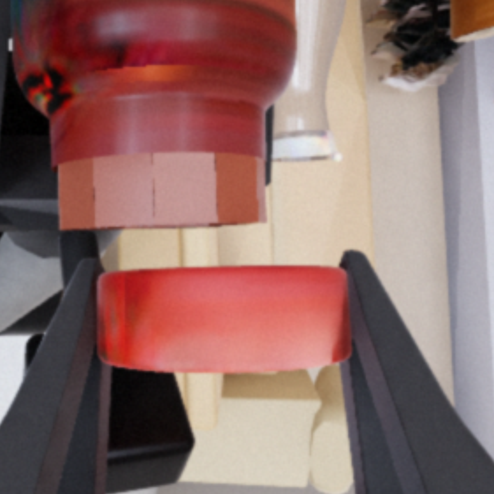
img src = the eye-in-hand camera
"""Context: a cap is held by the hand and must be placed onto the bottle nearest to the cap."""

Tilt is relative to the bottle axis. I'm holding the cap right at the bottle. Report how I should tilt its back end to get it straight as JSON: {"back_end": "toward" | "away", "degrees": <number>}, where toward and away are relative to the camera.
{"back_end": "away", "degrees": 6}
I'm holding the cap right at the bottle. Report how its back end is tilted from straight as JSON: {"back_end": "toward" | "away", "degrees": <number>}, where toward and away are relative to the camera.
{"back_end": "toward", "degrees": 6}
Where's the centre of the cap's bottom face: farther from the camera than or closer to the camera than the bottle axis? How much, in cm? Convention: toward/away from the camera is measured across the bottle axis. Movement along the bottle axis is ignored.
Can't tell exactly from this view: somewhere between 0.60 cm closer and 2.20 cm farther. I'd look again from closer, or from another side.
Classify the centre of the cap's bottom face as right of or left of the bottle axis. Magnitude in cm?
Right, 1.11 cm
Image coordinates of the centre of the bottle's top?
(161, 227)
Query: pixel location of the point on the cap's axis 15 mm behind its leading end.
(222, 350)
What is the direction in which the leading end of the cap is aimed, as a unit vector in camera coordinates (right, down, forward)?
[-0.02, -0.99, 0.15]
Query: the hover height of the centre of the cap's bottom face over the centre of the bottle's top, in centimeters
0.86 cm
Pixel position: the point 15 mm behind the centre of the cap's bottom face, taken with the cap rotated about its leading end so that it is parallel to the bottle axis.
(222, 348)
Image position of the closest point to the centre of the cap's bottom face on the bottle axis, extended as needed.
(163, 270)
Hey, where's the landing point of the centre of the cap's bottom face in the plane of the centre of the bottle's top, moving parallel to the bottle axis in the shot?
(218, 225)
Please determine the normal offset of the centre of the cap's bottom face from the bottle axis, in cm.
1.14 cm
